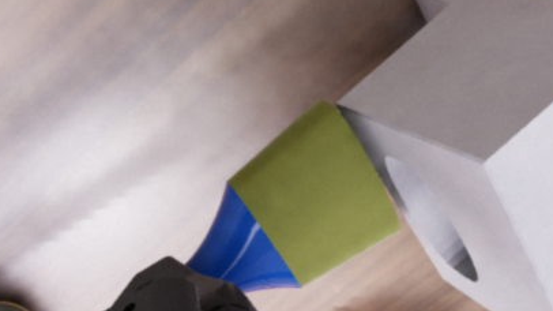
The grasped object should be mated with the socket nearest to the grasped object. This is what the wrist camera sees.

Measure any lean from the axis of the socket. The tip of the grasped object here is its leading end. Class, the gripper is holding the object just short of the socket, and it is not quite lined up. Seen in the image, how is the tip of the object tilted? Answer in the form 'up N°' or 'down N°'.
down 5°
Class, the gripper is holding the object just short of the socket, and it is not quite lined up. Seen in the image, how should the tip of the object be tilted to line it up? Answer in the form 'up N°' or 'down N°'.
up 5°
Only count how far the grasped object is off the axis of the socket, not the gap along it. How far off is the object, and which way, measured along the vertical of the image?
27.9 mm toward the top
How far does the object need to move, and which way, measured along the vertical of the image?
27.9 mm toward the bottom
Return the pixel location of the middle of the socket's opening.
(432, 222)
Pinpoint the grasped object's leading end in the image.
(360, 168)
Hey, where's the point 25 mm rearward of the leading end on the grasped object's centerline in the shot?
(298, 213)
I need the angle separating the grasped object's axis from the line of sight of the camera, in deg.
77 deg
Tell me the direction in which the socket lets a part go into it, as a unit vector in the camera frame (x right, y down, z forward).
[0.76, -0.66, 0.01]
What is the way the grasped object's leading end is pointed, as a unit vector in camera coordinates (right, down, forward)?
[0.81, -0.59, 0.01]
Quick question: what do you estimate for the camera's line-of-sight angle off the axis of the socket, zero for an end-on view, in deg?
75 deg
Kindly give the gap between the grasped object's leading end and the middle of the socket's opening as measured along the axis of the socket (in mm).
4.5 mm
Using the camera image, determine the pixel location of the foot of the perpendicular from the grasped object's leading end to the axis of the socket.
(421, 231)
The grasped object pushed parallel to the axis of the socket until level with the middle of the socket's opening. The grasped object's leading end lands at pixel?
(371, 159)
